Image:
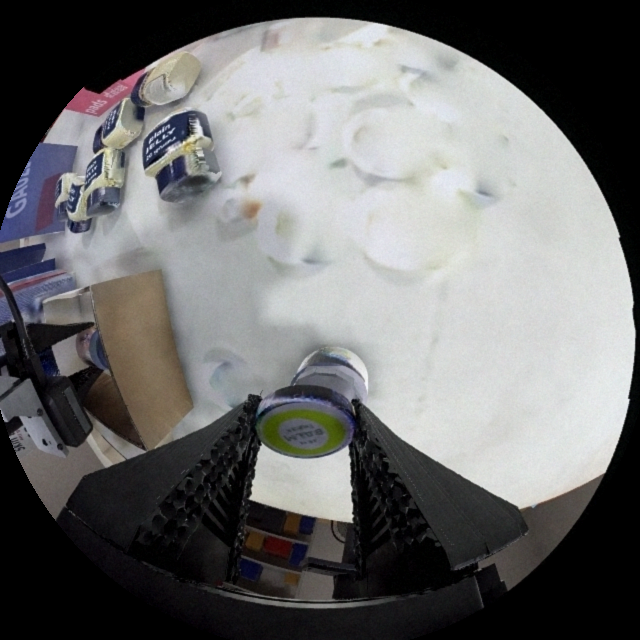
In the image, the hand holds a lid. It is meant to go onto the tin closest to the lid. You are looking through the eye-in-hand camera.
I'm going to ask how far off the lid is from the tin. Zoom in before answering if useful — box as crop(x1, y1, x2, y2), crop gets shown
crop(210, 290, 390, 470)
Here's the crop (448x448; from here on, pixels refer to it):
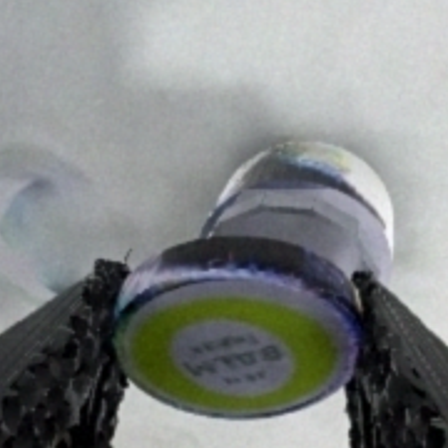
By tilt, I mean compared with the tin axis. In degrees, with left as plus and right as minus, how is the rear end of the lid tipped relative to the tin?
-12°
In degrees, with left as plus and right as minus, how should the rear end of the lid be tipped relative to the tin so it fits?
+12°
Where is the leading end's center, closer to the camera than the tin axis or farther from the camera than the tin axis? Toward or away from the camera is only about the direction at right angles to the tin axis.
Closer
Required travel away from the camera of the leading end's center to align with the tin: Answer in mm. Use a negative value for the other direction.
2
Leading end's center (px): [237, 326]
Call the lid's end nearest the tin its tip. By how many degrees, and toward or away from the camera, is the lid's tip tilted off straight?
4 degrees, toward the camera.
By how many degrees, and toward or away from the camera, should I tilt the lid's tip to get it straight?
4 degrees, away from the camera.
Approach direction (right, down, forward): [0.19, -0.30, 0.94]
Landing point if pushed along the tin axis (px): [258, 267]
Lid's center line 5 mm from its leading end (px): [235, 349]
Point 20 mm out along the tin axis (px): [265, 357]
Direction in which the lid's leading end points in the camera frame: [0.00, -0.42, 0.91]
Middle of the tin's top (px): [286, 284]
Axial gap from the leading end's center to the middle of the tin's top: 17 mm
